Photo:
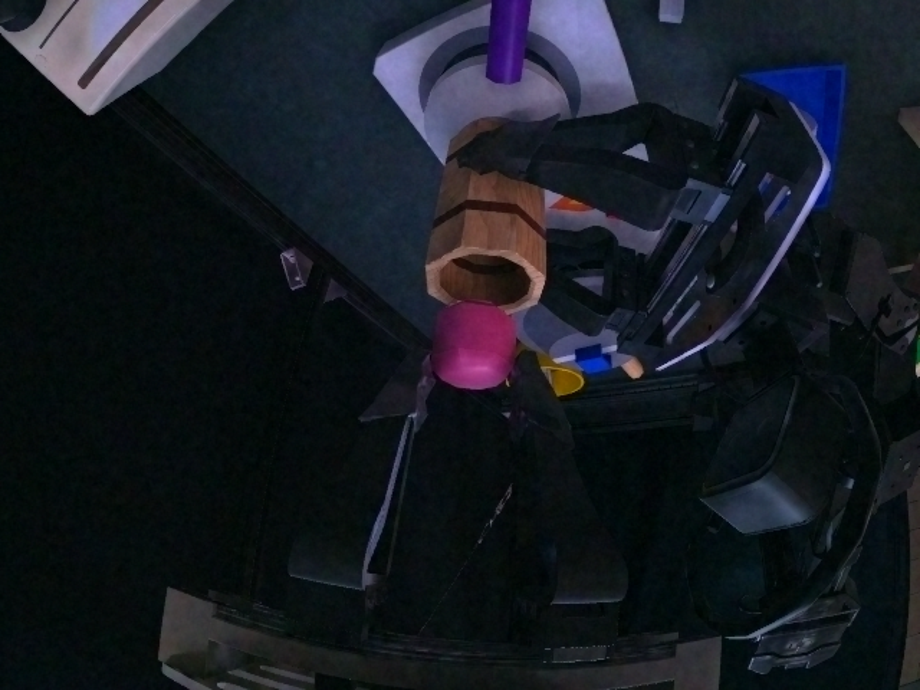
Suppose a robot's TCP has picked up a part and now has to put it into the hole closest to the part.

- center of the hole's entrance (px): (483, 285)
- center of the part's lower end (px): (476, 313)
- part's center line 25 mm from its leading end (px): (470, 379)
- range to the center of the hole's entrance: 15.2 cm
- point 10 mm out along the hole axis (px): (481, 309)
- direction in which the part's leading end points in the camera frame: [0.10, -0.90, 0.43]
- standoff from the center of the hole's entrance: 10.3 mm
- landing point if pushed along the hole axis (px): (478, 289)
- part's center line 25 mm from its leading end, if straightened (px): (470, 379)

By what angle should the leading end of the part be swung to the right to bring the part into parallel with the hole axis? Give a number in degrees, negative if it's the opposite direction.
0

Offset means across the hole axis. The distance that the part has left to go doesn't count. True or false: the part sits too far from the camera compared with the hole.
True

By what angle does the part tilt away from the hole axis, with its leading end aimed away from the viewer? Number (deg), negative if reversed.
-1

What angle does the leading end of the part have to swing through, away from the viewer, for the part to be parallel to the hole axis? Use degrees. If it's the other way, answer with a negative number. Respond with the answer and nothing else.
1

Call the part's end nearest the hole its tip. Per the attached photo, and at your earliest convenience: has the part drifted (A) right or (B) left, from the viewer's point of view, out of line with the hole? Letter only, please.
B

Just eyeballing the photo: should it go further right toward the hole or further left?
It should go further right.
